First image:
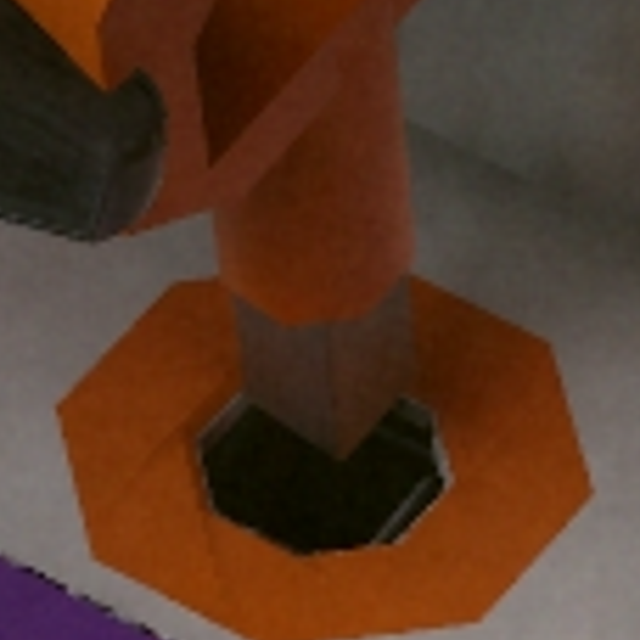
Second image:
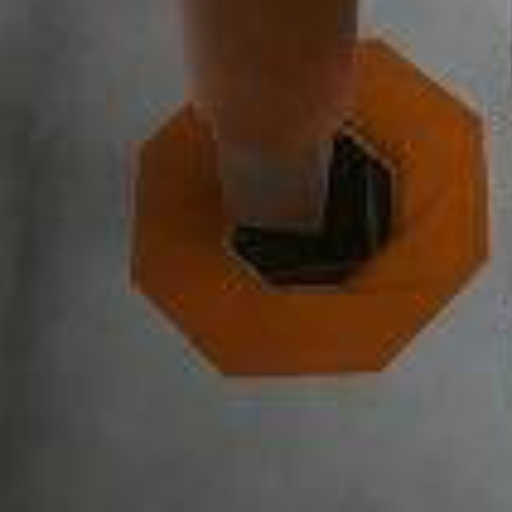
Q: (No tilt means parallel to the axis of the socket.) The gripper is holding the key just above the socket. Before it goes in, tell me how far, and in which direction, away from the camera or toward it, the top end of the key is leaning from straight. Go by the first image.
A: 15 degrees, toward the camera

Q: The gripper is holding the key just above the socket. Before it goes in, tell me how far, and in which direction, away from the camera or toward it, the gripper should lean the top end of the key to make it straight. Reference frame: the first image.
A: 15 degrees, away from the camera

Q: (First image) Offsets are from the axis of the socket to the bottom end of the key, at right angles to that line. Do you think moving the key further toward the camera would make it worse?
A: No

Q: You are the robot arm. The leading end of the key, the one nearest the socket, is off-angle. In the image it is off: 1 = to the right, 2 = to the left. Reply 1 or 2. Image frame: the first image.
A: 1
